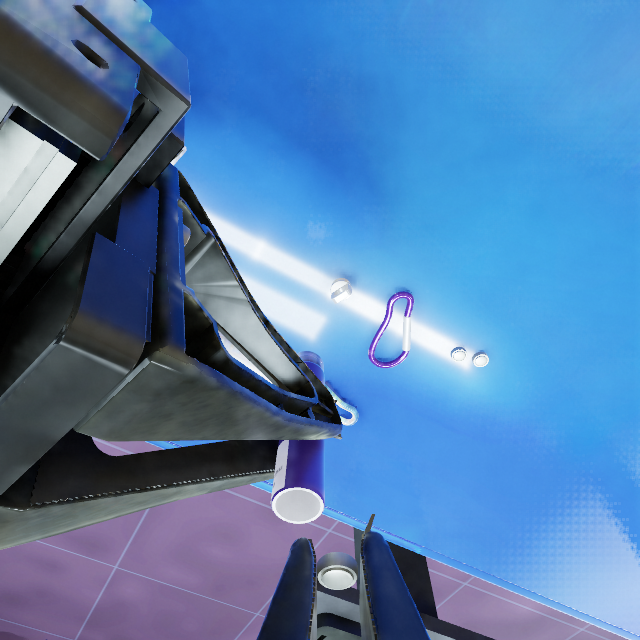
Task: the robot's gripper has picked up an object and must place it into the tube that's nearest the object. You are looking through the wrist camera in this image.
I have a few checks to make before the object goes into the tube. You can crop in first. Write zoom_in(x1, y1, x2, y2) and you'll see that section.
zoom_in(240, 440, 430, 630)
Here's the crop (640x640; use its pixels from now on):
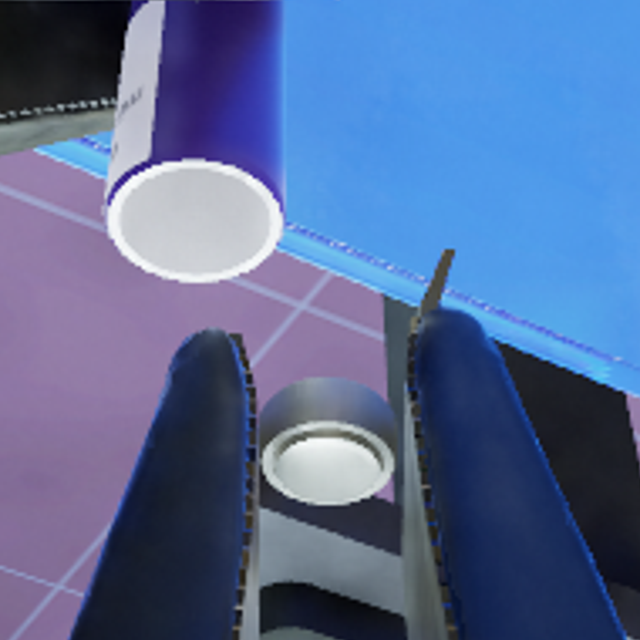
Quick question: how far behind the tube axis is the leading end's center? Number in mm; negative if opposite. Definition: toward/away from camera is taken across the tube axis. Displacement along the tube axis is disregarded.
3
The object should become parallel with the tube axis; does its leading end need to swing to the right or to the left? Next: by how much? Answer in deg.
0°
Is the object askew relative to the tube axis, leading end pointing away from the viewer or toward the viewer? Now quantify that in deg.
1° away
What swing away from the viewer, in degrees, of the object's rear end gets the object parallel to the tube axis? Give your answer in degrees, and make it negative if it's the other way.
1
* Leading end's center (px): [327, 418]
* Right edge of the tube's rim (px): [272, 224]
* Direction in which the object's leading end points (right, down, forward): [0.02, -0.46, 0.89]
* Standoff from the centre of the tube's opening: 13 mm
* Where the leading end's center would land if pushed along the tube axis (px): [324, 252]
